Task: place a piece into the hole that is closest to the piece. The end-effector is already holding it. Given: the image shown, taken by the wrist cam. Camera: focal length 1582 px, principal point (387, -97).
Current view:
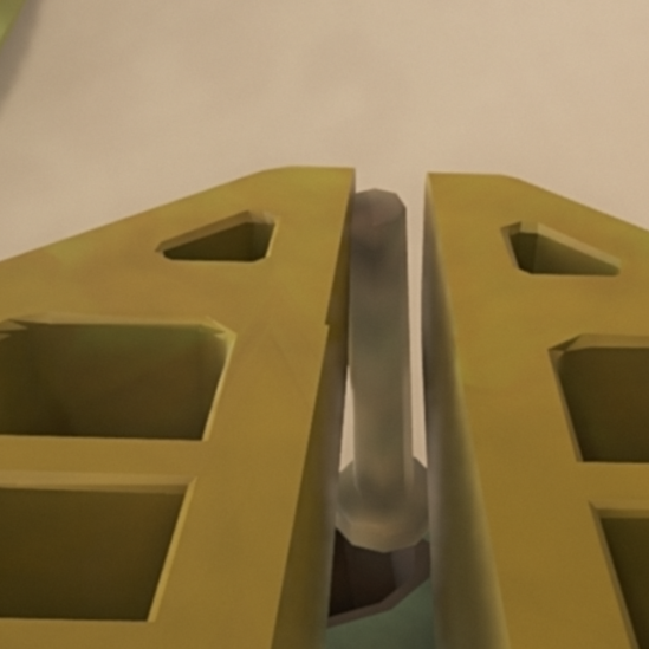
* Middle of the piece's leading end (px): (385, 513)
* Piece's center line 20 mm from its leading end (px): (376, 261)
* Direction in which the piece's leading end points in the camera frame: [0.03, 0.91, 0.42]
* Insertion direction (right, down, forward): [0.14, 0.98, 0.12]
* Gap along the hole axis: 3.5 mm
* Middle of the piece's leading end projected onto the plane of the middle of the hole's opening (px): (393, 563)
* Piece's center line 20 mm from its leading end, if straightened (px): (339, 216)
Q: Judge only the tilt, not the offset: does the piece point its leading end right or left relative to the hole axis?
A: Left
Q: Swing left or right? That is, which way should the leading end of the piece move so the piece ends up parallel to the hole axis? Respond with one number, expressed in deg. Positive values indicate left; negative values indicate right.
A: -4.6
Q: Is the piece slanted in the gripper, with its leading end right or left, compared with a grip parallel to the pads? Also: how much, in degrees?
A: Right, 2.8°
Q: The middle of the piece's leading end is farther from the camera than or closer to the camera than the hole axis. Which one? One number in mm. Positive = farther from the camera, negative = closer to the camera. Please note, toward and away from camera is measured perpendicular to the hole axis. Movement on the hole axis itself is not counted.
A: -0.5
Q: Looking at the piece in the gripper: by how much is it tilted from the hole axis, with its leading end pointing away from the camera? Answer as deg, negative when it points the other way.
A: 18.4
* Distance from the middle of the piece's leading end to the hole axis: 3.8 mm
